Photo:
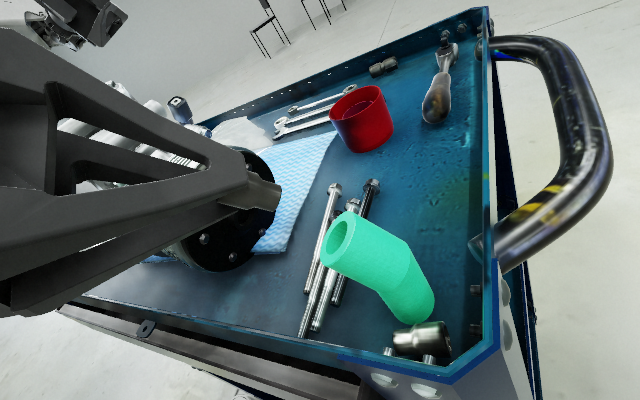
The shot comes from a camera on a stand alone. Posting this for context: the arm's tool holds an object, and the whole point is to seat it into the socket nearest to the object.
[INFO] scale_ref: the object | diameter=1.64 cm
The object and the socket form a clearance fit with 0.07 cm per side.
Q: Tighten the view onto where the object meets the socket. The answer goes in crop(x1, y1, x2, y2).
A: crop(220, 160, 370, 310)
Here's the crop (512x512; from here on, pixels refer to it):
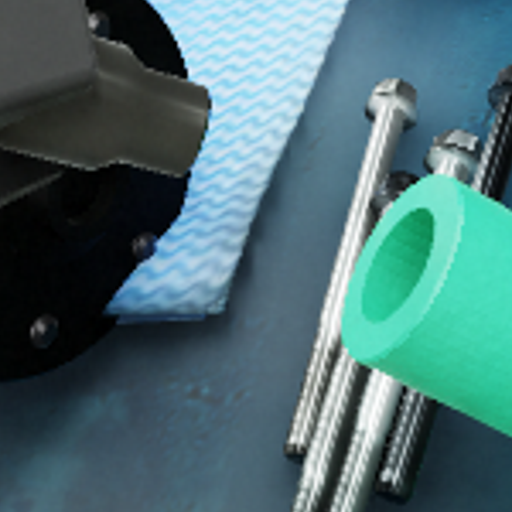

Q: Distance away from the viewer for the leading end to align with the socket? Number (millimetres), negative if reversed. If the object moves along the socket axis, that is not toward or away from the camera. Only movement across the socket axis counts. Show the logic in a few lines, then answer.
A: Leading end at (195, 132), socket at (397, 264)
Gap along the axis ≈ 34.0 mm
Pushed straight in, it lands at (405, 244)
Its miss has a component of 1.4 px away from the viewer
Scale that way ≈ 2.83 px/mm
Offset = 1.4 / 2.83 = 0.5 mm
Answer: -0.5

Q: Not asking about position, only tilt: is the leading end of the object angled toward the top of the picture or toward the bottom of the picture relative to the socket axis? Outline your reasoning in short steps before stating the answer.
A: Leading end at (195, 132)
10 mm back along its center line: (121, 111)
If it were straight, that would be at (127, 95)
The difference has a component of 16.6 px toward the bottom of the picture
At about 7.81 px/mm, that's 16.6 / 7.81 = 2.1 mm
Its tail end leans asin(2.1 / 10) = 12° that way, so its leading end points toward the top of the picture
Answer: Up

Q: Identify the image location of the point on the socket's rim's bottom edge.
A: (367, 321)

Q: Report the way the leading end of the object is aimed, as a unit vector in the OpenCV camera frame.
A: [0.89, 0.26, 0.37]

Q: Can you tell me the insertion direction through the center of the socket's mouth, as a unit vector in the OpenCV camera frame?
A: [0.83, 0.47, 0.30]

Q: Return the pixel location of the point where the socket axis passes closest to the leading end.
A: (185, 152)
